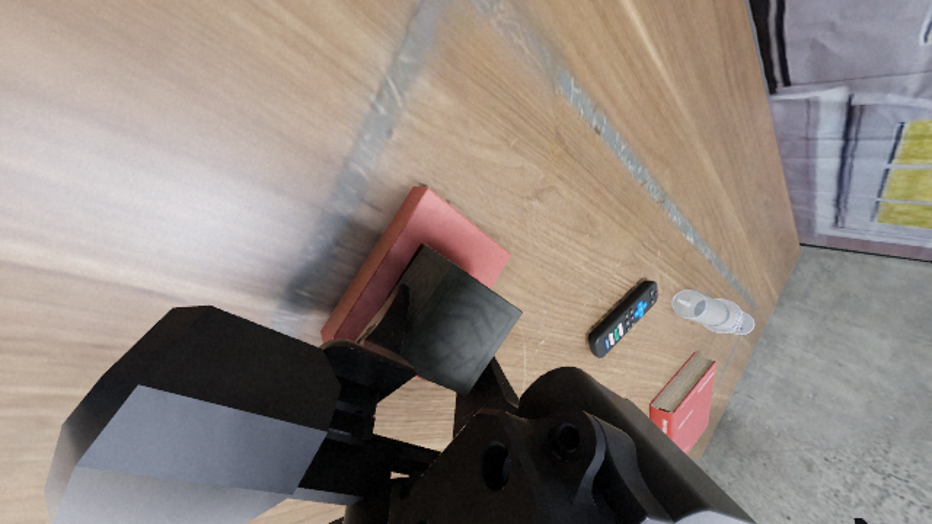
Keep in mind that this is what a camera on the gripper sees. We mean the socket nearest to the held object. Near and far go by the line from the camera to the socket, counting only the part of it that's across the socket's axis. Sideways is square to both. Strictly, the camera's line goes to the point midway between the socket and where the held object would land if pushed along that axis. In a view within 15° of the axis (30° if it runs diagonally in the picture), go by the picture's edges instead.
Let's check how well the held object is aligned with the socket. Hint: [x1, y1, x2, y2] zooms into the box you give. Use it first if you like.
[310, 140, 550, 380]
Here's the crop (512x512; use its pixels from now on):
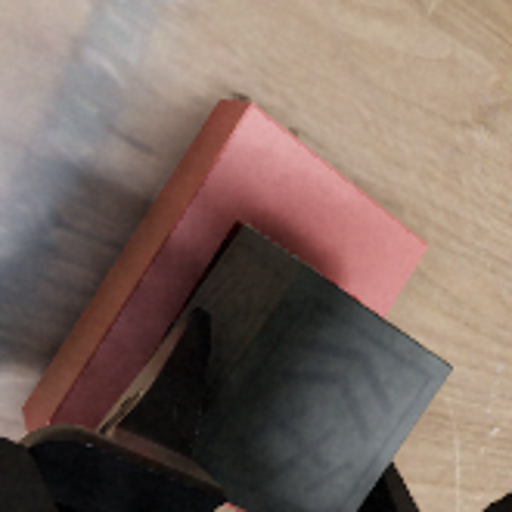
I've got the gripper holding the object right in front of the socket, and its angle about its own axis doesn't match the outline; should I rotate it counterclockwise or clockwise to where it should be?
Rotate it 2° counterclockwise.
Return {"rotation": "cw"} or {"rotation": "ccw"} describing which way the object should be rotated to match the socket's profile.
{"rotation": "ccw"}
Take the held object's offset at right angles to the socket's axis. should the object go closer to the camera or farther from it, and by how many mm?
farther from the camera, 3.8 mm
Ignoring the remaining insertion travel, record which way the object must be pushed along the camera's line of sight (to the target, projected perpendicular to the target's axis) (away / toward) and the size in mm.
Away, 3.8 mm
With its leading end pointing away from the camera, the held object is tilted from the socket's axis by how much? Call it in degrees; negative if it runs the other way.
+7
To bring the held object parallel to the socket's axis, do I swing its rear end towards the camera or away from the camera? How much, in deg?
away, 7°
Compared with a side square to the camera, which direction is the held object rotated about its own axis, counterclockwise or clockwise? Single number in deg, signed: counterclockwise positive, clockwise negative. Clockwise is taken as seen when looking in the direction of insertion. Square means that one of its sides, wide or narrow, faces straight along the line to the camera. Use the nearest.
+18
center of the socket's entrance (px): (254,340)
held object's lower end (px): (258,340)
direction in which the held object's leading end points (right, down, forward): [-0.39, -0.23, 0.89]
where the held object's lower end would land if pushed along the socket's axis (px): (249,331)
